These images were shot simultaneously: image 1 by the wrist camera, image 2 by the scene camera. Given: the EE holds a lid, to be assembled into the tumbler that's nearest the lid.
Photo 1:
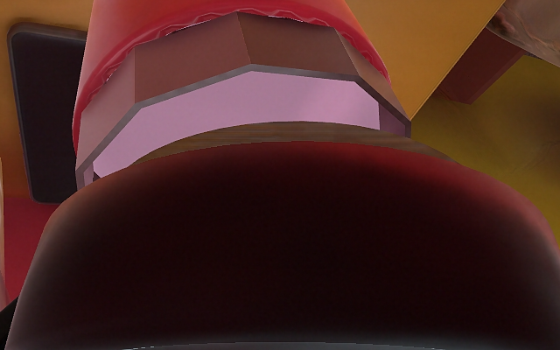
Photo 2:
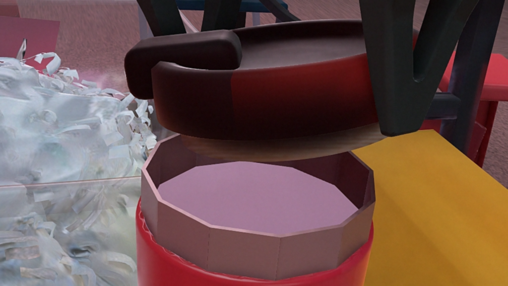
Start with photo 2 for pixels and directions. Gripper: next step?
Swing the lid's rear end 12 degrees right and 8 degrees closer to the camera, pivoting on its leading end. Shift the lid 8.8 mm left and 2.4 mm closer to the camera. Then push it straight in.
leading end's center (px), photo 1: (292, 243)
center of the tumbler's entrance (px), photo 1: (255, 200)
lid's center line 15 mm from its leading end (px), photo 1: (292, 321)
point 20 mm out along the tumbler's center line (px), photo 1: (273, 278)
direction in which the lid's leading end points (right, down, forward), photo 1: [0.02, -0.83, 0.56]
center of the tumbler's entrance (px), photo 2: (260, 170)
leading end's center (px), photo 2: (293, 123)
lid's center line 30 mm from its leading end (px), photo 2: (283, 30)
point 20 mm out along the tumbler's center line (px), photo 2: (266, 115)
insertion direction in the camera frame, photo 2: [-0.09, 0.89, 0.45]
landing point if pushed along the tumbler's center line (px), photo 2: (287, 170)
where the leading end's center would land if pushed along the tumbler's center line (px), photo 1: (273, 176)

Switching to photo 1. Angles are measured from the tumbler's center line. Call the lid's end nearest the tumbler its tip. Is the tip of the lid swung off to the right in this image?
Yes.

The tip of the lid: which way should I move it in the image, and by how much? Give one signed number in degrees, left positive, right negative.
14°
